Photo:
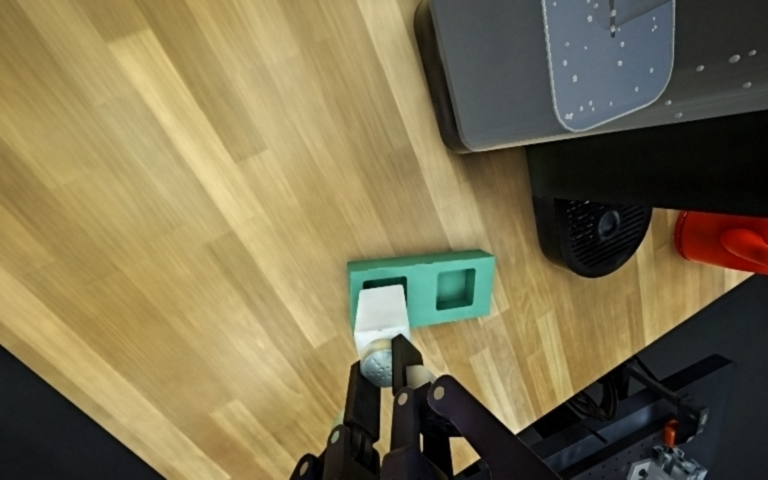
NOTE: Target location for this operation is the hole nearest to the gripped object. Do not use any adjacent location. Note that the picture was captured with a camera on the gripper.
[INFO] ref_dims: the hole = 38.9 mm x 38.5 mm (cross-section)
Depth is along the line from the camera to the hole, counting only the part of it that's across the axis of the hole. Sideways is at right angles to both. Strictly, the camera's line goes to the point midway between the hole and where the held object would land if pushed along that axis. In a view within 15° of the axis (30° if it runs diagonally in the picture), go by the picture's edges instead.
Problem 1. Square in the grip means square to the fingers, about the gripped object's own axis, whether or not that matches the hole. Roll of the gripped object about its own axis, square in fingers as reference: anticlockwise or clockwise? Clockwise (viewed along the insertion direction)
clockwise
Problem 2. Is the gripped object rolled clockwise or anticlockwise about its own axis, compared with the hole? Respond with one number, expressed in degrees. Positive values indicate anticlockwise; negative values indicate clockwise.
9
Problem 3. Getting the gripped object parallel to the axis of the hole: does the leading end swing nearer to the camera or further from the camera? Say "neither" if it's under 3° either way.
neither
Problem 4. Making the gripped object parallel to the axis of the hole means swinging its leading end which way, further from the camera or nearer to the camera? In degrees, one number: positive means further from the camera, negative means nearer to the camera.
1
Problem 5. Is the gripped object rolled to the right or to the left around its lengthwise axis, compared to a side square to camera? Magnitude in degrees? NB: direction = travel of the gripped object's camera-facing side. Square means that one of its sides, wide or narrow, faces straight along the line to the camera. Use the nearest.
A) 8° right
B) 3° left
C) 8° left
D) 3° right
C
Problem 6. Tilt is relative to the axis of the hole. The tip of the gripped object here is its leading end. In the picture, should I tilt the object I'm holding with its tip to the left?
Yes
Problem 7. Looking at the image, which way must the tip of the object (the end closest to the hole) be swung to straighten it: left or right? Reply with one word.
left
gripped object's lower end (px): (384, 303)
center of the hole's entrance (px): (385, 299)
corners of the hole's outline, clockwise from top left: (362, 281), (407, 275), (406, 315), (364, 322)
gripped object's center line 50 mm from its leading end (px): (385, 350)
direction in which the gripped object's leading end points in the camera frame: [-0.01, -0.37, 0.93]
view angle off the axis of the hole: 31°
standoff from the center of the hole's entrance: 6.8 mm
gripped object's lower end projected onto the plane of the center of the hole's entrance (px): (382, 300)
